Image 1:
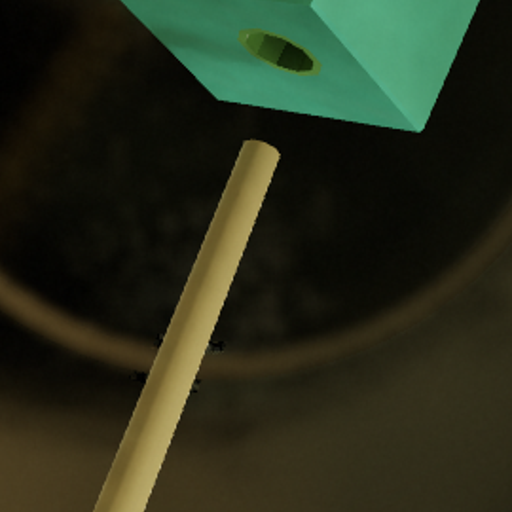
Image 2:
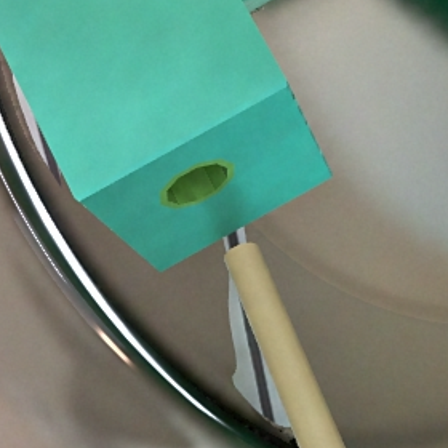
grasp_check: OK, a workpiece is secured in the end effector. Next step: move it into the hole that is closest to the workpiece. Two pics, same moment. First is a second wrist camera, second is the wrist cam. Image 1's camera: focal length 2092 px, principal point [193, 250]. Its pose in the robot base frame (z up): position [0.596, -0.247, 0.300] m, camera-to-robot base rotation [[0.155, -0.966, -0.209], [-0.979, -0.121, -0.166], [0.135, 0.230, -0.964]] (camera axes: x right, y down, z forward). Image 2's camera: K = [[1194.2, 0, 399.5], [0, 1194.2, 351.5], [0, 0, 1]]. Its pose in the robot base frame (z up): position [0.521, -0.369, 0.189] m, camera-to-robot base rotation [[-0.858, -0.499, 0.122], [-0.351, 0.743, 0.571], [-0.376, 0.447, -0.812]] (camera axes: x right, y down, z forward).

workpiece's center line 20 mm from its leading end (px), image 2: [302, 399]
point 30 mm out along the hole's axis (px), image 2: [307, 394]
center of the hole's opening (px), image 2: [197, 184]
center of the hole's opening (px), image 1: [279, 52]
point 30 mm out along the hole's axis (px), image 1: [170, 288]
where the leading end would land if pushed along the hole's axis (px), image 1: [302, 60]
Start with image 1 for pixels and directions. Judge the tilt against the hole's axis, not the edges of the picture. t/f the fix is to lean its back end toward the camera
false
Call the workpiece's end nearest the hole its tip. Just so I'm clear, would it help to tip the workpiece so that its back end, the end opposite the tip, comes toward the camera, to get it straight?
No
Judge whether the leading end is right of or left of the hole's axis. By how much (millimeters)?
right, 2.7 mm
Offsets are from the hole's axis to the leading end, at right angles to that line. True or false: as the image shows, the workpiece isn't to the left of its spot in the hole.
True
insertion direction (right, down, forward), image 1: [0.40, -0.88, 0.26]
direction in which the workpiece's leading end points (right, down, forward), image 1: [0.35, -0.86, 0.38]
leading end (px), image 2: [241, 253]
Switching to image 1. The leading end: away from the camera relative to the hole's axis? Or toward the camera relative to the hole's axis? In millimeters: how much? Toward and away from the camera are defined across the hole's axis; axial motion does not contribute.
toward, 0.9 mm
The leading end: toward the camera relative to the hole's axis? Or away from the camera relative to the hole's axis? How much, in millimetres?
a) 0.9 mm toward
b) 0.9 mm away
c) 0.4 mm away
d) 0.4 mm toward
a
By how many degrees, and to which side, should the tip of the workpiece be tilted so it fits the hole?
3° to the right
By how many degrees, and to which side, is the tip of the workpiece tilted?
3° to the left
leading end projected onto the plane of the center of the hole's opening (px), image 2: [198, 172]
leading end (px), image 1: [261, 150]
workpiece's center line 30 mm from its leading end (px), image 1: [166, 390]
